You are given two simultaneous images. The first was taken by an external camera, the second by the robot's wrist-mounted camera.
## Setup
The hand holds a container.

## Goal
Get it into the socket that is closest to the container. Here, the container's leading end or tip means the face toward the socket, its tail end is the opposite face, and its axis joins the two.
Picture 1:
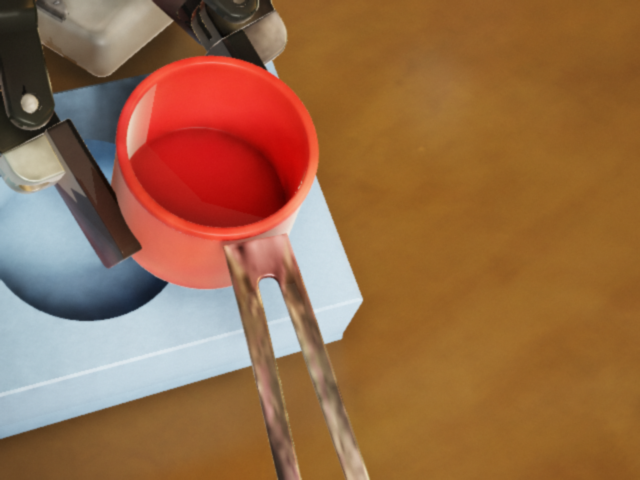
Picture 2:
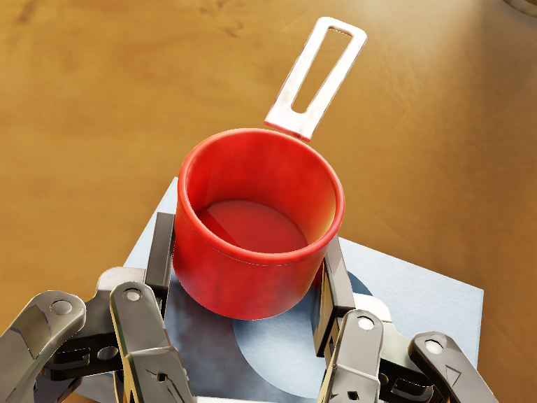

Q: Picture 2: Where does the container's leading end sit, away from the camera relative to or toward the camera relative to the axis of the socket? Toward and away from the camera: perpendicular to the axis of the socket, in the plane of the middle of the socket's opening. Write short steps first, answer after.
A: Picture 2: leading end at (244, 255), socket at (310, 321)
Picture 1: leading end at (201, 205), socket at (86, 227)
Let g be the gap along the axis, d the offset away from picture 2's camera, and s the offset to the right in picture 2
s ≈ -29.3 mm
In picture 2 it looks 9.3 mm out along the axis: 0.51 g + 0.85 d + 0.12 s = 9.3
In picture 1 it looks 9.8 mm out along the axis: 0.42 g - 0.84 d - 0.34 s = 9.8
Solving: g = 13.5 mm, d = 7.0 mm
So: away

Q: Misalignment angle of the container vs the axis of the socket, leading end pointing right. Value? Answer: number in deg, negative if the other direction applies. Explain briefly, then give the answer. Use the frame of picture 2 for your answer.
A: Leading end at (244, 255)
30 mm back along its center line: (259, 201)
If it were straight, that would be at (258, 201)
The difference has a component of 1.1 px right
At about 3.3 px/mm, that's 1.1 / 3.3 = 0.3 mm
Its tail end leans asin(0.3 / 30) = 1° that way, so its leading end points left
So: -1

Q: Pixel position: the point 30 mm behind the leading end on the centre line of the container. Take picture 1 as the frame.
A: (215, 154)

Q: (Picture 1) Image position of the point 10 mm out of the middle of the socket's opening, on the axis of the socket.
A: (88, 211)

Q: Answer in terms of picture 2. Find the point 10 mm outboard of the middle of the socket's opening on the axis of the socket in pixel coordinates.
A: (317, 307)

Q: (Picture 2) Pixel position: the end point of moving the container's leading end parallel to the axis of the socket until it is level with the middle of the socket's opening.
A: (238, 275)

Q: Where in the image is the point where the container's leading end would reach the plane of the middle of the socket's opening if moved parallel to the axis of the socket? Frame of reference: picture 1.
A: (195, 226)
